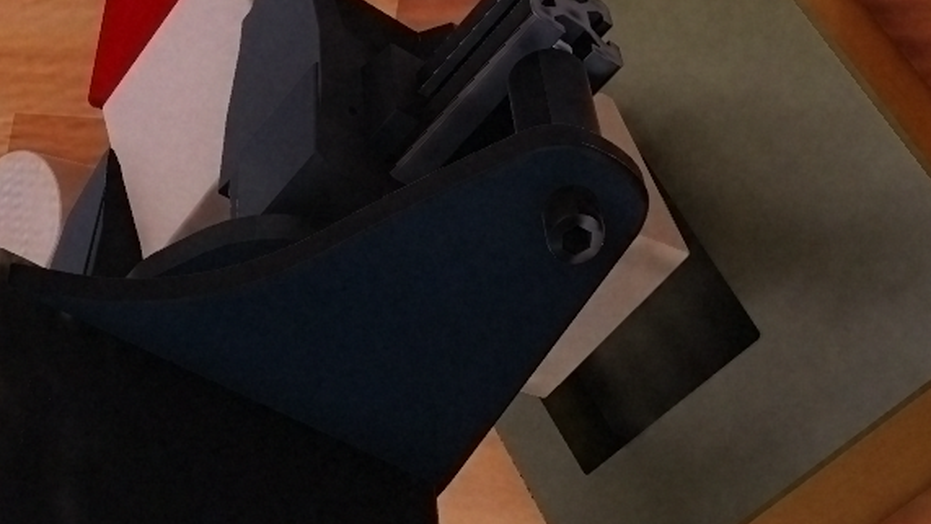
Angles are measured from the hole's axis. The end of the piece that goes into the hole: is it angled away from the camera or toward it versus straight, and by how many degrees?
Toward the camera, 16°

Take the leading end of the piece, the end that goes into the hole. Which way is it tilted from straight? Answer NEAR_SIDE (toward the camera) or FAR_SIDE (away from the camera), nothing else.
NEAR_SIDE

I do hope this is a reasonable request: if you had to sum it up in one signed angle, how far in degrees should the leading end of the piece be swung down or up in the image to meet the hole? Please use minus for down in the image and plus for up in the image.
+3°

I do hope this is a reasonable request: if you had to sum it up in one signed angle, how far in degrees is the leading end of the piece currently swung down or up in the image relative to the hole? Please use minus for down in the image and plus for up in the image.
-3°

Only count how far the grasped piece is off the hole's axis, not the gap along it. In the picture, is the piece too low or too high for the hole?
It's too high in the picture.
